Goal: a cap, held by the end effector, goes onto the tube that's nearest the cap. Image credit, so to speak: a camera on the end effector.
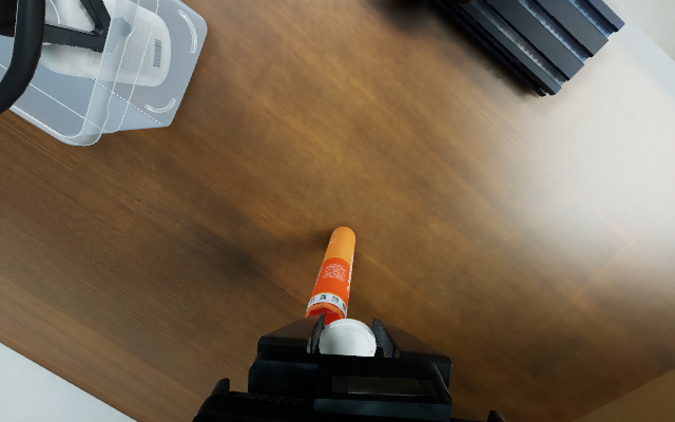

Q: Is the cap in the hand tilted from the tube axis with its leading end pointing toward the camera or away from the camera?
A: away
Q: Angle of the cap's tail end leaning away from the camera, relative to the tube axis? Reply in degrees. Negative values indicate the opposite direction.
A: -3
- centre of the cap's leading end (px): x=347, y=341
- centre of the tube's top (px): x=324, y=323
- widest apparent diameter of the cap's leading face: 55 px
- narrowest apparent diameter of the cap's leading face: 45 px
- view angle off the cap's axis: 43°
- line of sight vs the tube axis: 43°
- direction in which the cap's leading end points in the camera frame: [0.04, -0.29, 0.96]
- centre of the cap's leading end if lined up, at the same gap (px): x=321, y=336
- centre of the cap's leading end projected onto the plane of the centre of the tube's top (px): x=348, y=327
